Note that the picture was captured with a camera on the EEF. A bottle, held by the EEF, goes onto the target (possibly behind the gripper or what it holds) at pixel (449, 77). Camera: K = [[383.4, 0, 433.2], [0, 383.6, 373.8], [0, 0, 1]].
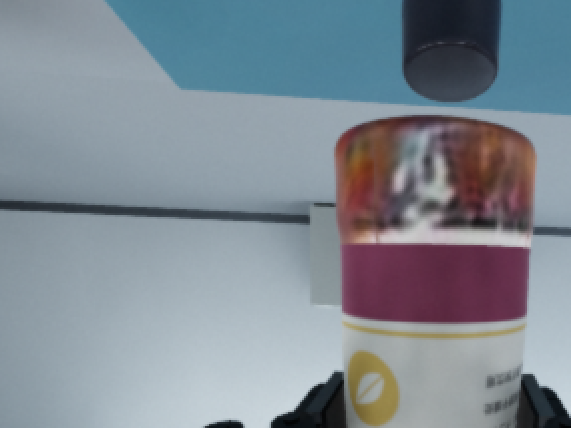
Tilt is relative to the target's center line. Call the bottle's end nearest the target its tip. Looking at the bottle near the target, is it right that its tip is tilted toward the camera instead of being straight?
Yes
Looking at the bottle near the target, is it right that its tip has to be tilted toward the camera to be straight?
No
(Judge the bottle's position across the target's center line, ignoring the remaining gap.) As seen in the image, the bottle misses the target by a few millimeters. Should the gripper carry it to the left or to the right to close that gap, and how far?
To the right, 4 mm
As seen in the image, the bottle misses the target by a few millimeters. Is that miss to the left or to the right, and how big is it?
To the left, 4 mm
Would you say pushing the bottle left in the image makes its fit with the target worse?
Yes
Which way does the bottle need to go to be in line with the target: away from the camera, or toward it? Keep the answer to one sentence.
It needs to go away from the camera.
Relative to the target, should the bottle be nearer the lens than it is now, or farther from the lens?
Farther
